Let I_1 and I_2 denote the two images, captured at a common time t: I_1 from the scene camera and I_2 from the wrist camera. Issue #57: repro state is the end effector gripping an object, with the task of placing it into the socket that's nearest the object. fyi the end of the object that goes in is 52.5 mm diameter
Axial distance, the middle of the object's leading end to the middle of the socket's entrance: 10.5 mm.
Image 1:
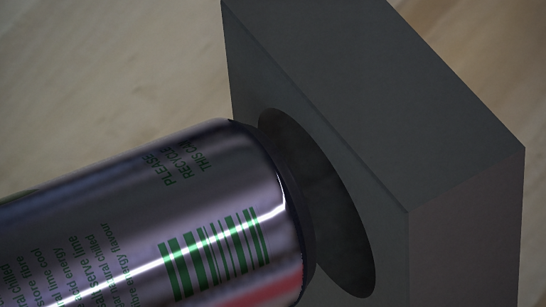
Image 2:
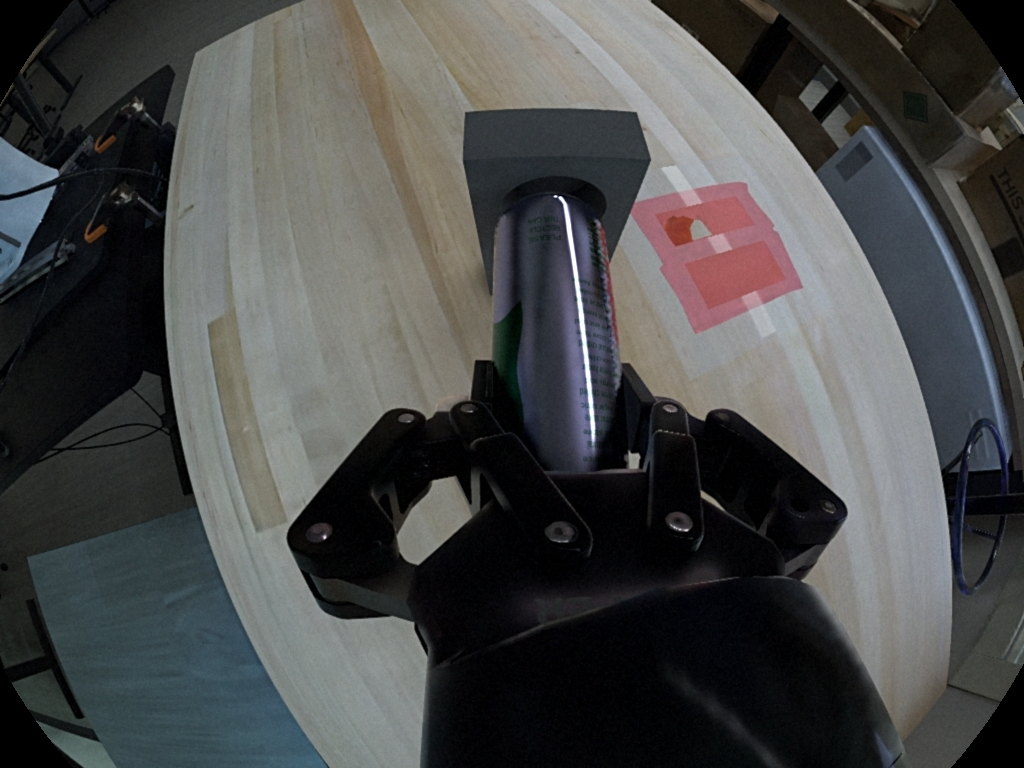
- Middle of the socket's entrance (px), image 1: (315, 203)
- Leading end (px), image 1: (272, 205)
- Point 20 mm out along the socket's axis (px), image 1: (249, 239)
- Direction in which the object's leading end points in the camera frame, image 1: [0.86, -0.33, 0.39]
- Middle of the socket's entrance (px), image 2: (553, 209)
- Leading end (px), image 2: (548, 222)
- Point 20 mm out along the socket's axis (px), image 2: (556, 242)
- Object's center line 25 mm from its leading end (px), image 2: (551, 262)
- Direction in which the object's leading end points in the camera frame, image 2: [0.00, -0.94, 0.33]
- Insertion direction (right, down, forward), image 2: [-0.03, -0.98, 0.19]
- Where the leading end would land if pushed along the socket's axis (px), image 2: (547, 205)
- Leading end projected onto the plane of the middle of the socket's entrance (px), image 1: (307, 186)
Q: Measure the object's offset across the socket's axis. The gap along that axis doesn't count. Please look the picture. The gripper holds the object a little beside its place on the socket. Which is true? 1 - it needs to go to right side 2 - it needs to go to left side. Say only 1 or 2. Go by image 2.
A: 1
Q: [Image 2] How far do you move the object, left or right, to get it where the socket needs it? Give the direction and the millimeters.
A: 3.2 mm right
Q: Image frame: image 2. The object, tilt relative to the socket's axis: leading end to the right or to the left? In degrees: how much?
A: 1 degree right
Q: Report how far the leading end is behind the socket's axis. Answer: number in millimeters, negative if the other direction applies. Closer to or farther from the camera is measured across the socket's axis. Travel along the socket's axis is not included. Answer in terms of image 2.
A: -3.7
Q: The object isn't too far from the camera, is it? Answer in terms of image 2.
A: No, it isn't.
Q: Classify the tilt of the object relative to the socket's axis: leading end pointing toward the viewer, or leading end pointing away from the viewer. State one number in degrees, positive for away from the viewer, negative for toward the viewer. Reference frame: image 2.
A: 9
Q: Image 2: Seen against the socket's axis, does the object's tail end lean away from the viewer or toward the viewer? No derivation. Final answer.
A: Toward
